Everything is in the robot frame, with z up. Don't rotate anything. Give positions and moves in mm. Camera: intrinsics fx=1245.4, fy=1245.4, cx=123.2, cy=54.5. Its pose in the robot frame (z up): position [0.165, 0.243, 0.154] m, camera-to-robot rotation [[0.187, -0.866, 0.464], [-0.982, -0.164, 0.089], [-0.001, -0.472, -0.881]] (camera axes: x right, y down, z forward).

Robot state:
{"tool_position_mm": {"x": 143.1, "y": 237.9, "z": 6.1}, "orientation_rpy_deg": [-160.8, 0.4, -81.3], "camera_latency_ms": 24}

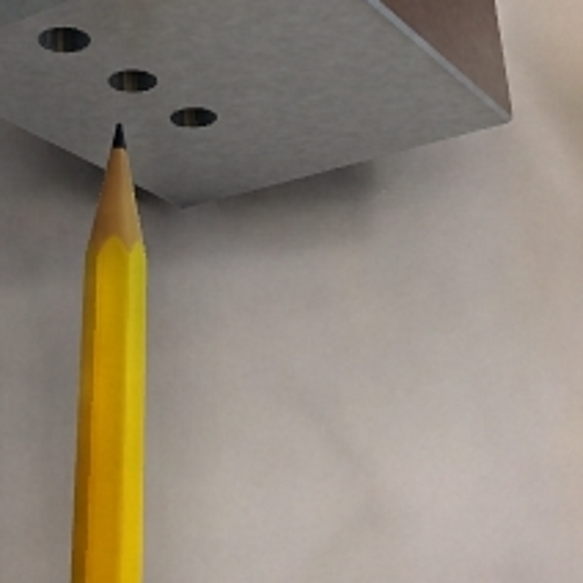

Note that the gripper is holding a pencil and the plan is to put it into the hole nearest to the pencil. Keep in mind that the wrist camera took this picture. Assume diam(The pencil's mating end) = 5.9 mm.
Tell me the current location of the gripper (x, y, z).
{"x": 143.1, "y": 237.9, "z": 6.1}
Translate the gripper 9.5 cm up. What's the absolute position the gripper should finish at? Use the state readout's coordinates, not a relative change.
{"x": 143.1, "y": 237.9, "z": 101.1}
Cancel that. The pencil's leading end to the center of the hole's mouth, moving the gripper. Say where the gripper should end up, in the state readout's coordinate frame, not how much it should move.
{"x": 149.6, "y": 237.3, "z": 5.9}
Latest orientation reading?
[-160.8, 0.4, -81.3]
